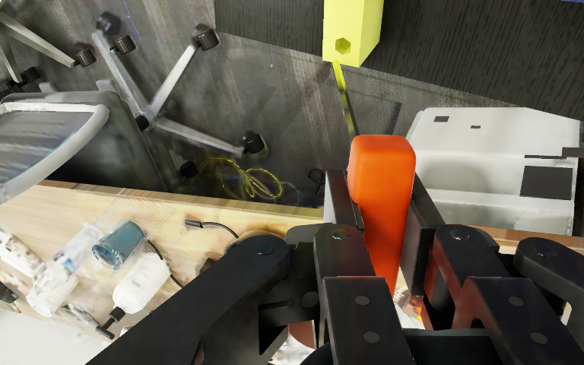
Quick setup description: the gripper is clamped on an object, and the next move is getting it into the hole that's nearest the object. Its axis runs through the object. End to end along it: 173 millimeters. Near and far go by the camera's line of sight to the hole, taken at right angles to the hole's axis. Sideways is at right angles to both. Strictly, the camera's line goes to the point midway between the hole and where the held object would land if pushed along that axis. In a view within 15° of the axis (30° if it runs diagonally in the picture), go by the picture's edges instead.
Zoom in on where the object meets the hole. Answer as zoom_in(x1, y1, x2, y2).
zoom_in(270, 0, 370, 100)
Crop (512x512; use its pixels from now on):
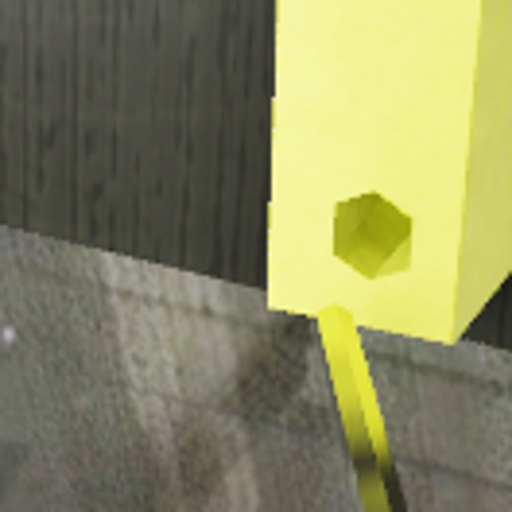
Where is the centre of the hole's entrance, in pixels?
[372, 236]
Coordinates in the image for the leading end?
[332, 319]
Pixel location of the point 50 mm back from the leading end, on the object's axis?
[368, 488]
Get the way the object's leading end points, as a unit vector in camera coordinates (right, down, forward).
[0.00, -0.53, 0.85]
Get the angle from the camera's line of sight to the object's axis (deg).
19 degrees
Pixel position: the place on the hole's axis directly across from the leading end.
[353, 256]
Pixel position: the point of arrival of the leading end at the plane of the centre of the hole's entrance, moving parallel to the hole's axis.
[351, 298]
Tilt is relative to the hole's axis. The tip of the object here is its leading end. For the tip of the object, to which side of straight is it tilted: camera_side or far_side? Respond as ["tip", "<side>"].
["tip", "far_side"]
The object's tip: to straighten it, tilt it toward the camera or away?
Toward, by 21°.
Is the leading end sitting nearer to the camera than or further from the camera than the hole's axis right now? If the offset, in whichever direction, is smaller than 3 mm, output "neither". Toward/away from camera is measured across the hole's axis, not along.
Further
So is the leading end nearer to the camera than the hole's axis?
No
